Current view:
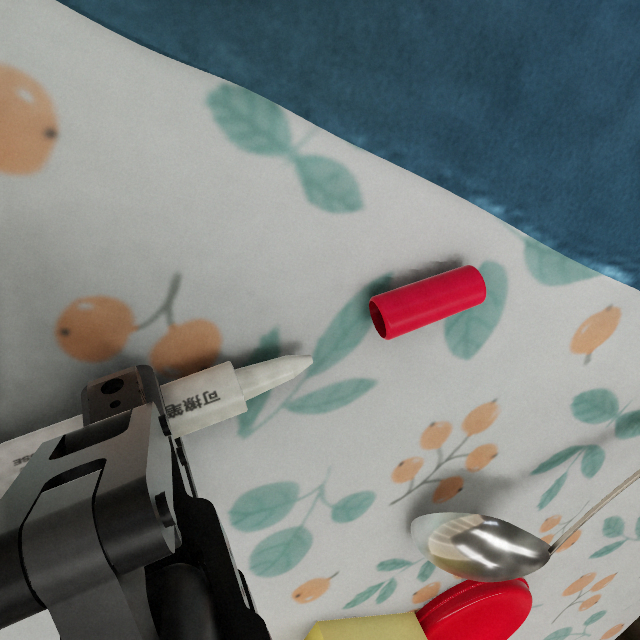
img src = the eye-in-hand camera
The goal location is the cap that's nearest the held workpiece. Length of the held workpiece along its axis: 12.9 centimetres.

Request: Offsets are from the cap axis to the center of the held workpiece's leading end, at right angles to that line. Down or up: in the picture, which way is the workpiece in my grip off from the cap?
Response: down

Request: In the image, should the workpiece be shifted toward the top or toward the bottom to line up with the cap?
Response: Toward the top

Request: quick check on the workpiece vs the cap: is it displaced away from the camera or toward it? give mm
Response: away from the camera, 6.7 mm

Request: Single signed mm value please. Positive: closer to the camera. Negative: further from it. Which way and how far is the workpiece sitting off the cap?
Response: -6.7

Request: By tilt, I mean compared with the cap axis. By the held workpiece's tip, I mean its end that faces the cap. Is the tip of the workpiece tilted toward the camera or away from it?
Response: away
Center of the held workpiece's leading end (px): (311, 358)
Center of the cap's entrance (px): (377, 319)
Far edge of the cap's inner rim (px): (372, 321)
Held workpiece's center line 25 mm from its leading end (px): (241, 384)
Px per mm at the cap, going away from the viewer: 0.8
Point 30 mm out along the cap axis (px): (293, 350)
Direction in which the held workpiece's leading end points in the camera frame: [0.92, -0.33, 0.22]
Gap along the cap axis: 24.5 mm
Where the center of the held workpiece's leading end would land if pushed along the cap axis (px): (377, 334)
